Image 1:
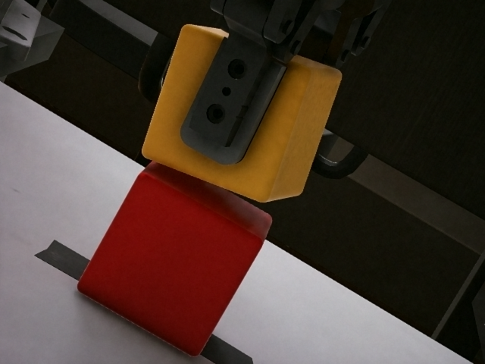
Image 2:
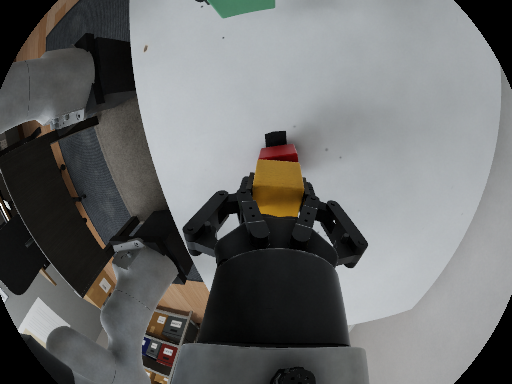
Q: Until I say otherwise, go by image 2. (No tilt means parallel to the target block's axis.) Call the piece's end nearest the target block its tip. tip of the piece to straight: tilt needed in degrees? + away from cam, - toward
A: +11°

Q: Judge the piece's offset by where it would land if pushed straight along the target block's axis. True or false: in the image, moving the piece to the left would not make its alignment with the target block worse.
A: False

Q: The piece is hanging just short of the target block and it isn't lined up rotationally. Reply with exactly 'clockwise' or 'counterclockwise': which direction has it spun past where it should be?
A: clockwise
